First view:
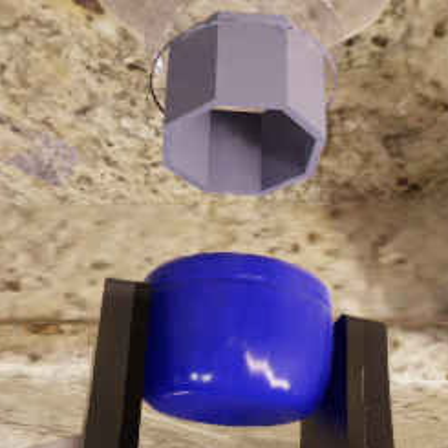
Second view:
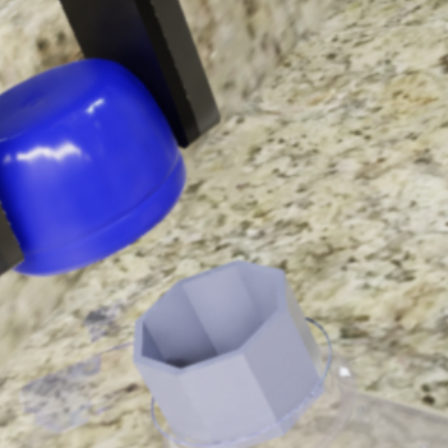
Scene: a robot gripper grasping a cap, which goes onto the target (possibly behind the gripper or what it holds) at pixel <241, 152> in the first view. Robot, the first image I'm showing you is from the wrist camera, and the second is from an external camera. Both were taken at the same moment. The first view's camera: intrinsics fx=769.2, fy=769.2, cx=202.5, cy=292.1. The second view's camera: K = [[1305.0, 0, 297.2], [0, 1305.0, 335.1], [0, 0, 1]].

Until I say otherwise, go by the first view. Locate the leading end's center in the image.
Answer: (235, 288)
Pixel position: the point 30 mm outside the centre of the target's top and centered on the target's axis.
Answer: (237, 329)
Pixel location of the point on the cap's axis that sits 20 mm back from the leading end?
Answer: (227, 408)
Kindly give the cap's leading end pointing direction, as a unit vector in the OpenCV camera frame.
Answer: [0.08, -0.93, 0.36]
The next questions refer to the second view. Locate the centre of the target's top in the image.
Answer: (208, 314)
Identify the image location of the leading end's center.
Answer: (97, 218)
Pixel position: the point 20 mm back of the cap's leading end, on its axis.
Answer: (34, 104)
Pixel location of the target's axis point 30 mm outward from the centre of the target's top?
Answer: (125, 151)
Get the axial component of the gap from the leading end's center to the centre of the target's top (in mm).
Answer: 16.6 mm
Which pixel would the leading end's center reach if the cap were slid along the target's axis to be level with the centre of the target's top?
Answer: (142, 302)
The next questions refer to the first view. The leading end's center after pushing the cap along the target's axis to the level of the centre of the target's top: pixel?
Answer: (237, 202)
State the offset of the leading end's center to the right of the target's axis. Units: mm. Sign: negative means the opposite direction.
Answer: -0.4
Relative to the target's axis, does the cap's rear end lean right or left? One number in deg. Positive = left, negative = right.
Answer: 2
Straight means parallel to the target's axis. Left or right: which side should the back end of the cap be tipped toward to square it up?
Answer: Right
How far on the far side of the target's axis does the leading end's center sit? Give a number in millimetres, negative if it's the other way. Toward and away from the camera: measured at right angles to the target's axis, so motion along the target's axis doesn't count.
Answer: 14.9
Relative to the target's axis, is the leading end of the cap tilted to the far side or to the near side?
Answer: near side
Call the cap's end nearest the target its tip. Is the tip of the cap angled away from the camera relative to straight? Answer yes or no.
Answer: no
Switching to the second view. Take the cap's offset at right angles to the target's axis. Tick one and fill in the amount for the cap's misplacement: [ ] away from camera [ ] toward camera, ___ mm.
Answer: Away from camera, 12.4 mm
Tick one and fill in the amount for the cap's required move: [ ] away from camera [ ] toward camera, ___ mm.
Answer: Toward camera, 12.4 mm
